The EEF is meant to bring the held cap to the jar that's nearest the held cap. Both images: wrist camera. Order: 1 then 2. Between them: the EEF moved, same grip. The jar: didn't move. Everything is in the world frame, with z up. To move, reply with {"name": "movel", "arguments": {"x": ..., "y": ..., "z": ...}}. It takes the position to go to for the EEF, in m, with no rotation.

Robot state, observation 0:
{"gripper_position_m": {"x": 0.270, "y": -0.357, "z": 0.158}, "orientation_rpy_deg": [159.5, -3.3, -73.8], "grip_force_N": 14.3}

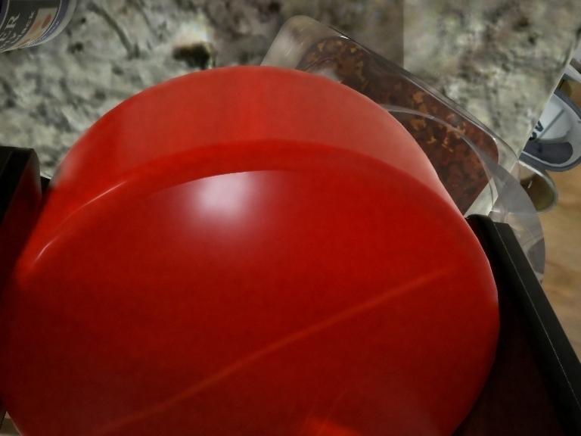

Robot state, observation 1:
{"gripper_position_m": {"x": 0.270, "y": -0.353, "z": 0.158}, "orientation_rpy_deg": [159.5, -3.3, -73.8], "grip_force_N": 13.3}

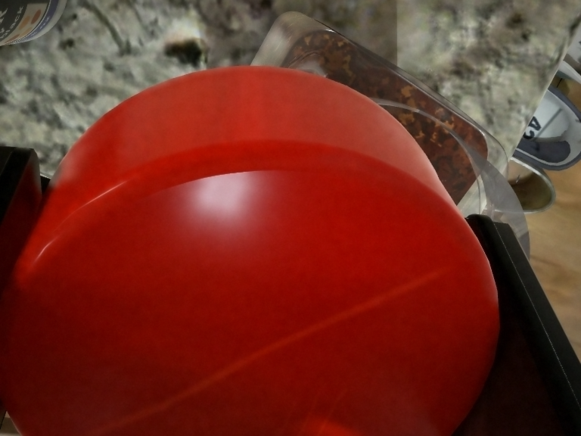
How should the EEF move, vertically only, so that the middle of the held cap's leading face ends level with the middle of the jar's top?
{"name": "movel", "arguments": {"x": 0.270, "y": -0.353, "z": 0.143}}
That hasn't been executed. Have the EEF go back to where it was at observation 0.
{"name": "movel", "arguments": {"x": 0.270, "y": -0.357, "z": 0.158}}
